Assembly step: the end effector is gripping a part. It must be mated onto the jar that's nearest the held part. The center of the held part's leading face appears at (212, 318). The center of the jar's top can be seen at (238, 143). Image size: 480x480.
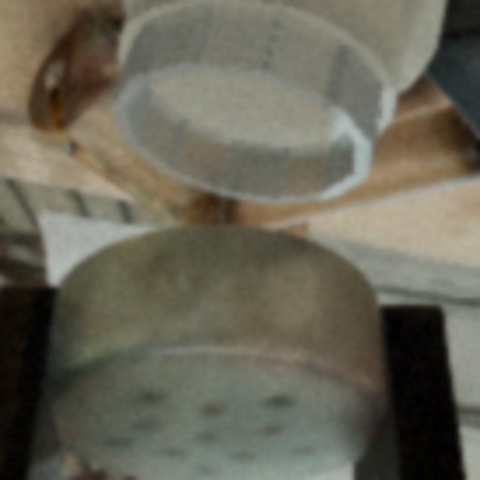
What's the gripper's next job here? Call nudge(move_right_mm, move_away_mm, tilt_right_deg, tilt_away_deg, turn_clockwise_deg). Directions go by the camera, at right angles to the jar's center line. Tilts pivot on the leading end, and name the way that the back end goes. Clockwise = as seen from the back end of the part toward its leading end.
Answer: nudge(-2.3, 0.5, -11, 17, 0)
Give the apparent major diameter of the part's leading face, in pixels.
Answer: 329 px
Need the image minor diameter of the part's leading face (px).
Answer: 174 px
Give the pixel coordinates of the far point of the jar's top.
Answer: (226, 197)
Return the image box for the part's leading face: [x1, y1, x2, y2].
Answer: [50, 218, 380, 392]
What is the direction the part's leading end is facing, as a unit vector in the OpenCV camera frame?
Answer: [0.06, -0.86, 0.50]
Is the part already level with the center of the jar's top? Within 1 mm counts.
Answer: No
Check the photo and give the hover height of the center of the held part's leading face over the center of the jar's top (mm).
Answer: 24.7 mm
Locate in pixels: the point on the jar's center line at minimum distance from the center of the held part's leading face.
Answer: (194, 315)
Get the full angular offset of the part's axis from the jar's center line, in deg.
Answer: 20°
